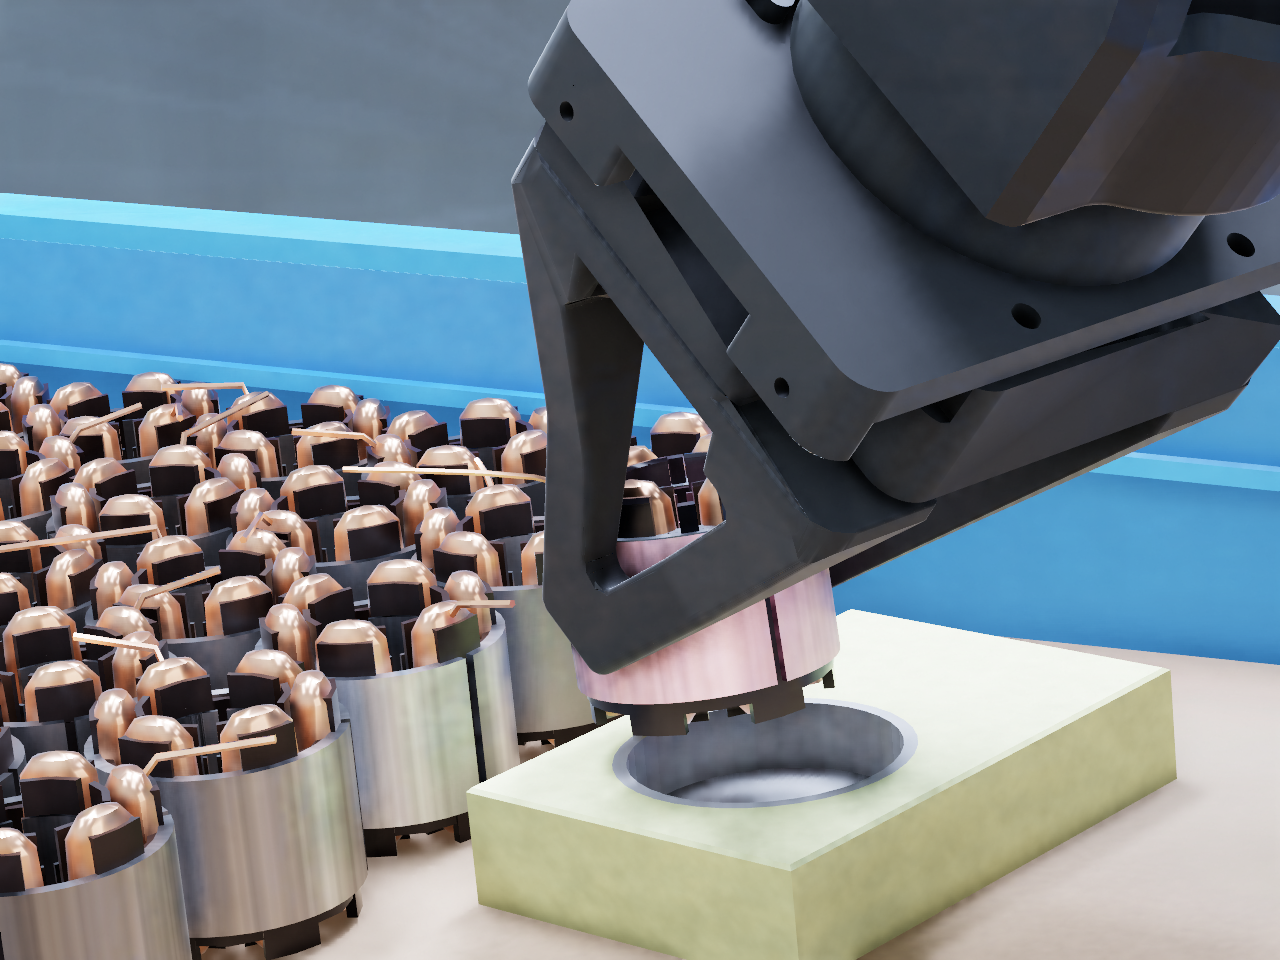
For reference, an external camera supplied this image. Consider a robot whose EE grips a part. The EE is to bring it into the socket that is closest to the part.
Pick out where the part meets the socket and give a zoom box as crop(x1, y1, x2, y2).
crop(310, 310, 960, 960)
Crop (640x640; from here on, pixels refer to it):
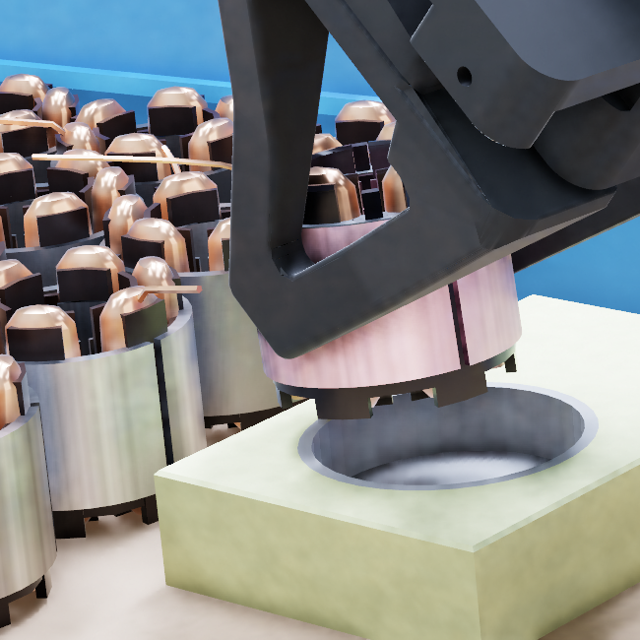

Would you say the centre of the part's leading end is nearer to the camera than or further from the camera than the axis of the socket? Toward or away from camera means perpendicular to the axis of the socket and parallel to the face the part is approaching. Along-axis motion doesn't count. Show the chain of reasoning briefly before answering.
Leading end at (398, 383), socket at (447, 434)
Gap along the axis ≈ 7.2 mm
Pushed straight in, it lands at (402, 430)
Its miss has a component of 7.8 px further from the camera
Scale that way ≈ 2.44 px/mm
Offset = 7.8 / 2.44 = 3.2 mm
=> further

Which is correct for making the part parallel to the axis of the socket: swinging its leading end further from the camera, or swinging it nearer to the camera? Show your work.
Leading end at (398, 383)
30 mm back along its center line: (366, 180)
If it were straight, that would be at (379, 183)
The difference has a component of 5.4 px further from the camera
At about 2.06 px/mm, that's 5.4 / 2.06 = 2.6 mm
Its tail end leans asin(2.6 / 30) = 5° that way, so its leading end points nearer to the camera
=> further

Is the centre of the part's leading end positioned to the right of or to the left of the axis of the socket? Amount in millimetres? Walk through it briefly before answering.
Leading end at (398, 383), socket at (447, 434)
Gap along the axis ≈ 7.2 mm
Pushed straight in, it lands at (402, 430)
Its miss has a component of 45.0 px to the left
Scale that way ≈ 6.98 px/mm
Offset = 45.0 / 6.98 = 6.4 mm
=> left, 6.4 mm
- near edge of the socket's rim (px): (453, 483)
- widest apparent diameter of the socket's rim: 273 px
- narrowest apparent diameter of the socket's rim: 95 px
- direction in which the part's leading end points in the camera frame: [0.15, 0.97, 0.20]
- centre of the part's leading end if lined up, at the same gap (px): (443, 386)
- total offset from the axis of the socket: 7.2 mm
